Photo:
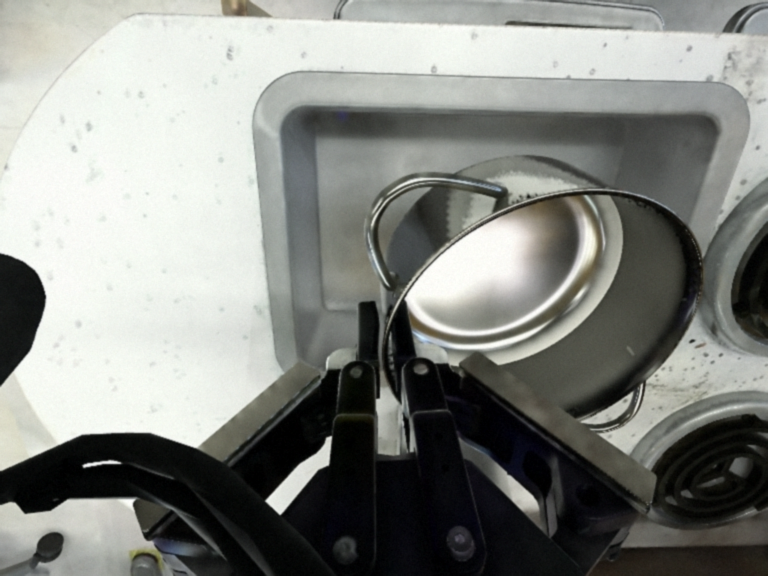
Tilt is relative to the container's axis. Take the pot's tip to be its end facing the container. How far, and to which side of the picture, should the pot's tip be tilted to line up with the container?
5° to the right
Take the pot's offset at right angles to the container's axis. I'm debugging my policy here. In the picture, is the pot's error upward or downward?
Upward
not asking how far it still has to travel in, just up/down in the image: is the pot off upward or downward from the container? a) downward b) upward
b
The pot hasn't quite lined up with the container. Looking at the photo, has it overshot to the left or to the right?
It has overshot to the left.
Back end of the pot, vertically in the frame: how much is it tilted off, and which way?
9°, down
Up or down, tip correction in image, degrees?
Down 9°
